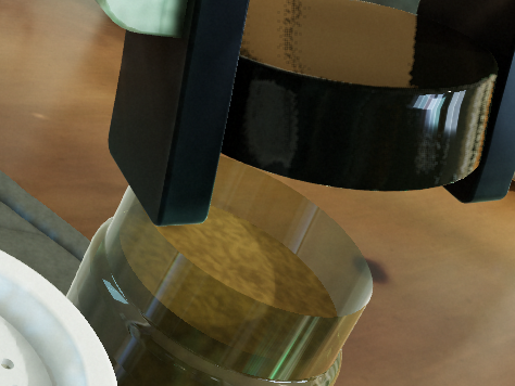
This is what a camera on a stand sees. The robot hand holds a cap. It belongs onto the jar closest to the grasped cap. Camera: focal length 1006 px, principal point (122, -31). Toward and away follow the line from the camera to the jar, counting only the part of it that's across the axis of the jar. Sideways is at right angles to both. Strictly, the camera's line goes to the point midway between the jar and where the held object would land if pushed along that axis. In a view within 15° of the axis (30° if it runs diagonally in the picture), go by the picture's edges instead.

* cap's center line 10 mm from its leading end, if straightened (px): (353, 63)
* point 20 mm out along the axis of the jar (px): (283, 165)
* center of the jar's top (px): (229, 271)
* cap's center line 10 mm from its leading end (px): (333, 57)
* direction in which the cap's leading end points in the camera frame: [-0.10, 0.97, 0.24]

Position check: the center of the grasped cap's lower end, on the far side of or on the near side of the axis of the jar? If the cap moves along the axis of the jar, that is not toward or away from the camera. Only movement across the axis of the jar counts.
near side

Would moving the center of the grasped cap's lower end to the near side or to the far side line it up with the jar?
far side
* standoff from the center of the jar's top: 30.0 mm

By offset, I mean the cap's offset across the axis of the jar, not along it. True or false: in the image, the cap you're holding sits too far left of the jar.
False

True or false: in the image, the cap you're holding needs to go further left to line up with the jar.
True

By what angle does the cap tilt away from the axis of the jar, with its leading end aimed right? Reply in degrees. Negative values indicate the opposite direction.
17

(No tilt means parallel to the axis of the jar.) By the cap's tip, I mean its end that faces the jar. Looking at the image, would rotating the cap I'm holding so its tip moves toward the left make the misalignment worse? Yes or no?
No
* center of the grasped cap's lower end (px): (323, 122)
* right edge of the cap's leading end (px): (481, 157)
